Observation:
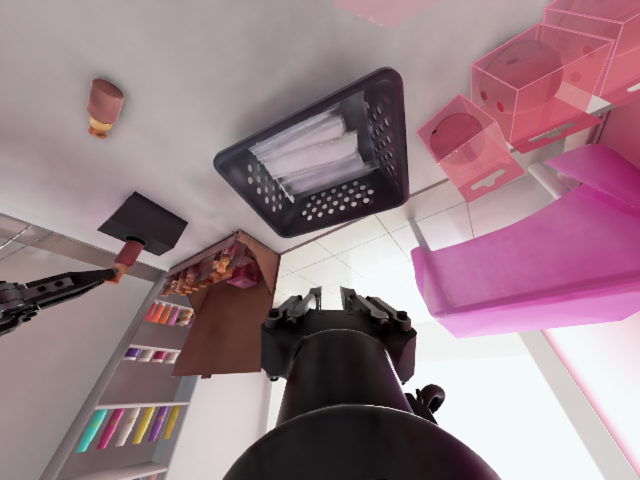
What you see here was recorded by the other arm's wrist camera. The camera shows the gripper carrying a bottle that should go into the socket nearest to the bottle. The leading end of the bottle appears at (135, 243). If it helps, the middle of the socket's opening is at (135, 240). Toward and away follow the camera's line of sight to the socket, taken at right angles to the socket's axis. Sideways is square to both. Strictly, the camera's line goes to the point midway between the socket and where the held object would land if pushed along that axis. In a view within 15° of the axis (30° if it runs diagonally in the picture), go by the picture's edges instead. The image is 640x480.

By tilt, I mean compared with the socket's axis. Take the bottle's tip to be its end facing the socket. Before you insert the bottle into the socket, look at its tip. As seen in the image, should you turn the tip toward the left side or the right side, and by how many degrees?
The right side, 3 degrees
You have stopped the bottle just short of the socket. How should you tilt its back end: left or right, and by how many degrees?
Left, 3°
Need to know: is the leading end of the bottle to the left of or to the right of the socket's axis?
right
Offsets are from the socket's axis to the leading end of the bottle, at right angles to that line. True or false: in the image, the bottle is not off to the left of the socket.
True
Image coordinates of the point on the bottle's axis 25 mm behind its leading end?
(125, 259)
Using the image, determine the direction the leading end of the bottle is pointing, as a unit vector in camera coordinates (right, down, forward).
[-0.04, -0.81, 0.59]
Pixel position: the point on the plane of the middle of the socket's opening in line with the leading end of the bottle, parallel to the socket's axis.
(137, 241)
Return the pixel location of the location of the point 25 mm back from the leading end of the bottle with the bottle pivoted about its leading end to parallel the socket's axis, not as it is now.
(124, 259)
